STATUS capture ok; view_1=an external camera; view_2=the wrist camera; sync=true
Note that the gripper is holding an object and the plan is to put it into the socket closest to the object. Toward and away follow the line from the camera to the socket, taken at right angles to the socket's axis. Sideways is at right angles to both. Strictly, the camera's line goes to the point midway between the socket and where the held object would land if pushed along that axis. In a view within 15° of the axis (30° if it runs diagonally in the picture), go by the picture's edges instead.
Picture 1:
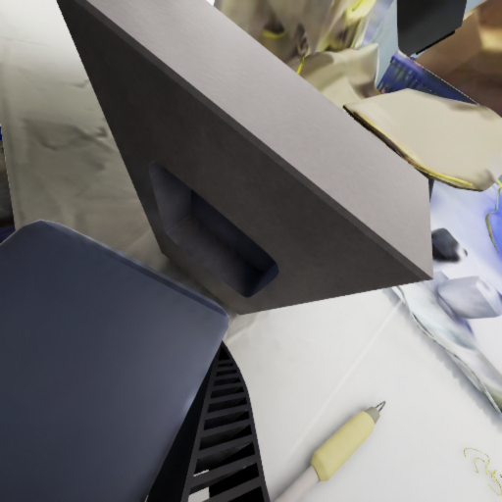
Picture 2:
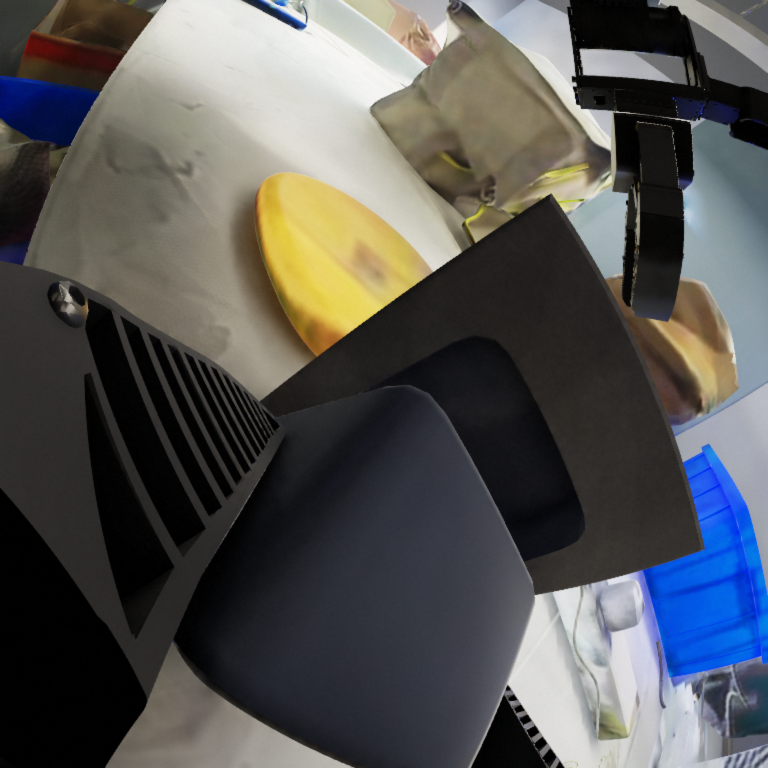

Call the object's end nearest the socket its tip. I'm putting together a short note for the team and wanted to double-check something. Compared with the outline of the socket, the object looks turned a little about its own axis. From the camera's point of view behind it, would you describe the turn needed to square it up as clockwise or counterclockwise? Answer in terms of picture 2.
Counterclockwise

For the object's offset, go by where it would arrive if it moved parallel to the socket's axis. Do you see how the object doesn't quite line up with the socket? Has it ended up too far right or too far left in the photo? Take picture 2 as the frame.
It's ended up too far left.

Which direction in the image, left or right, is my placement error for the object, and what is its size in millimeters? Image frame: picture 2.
Left, 6.0 mm

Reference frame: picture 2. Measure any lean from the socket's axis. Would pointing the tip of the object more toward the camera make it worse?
Yes
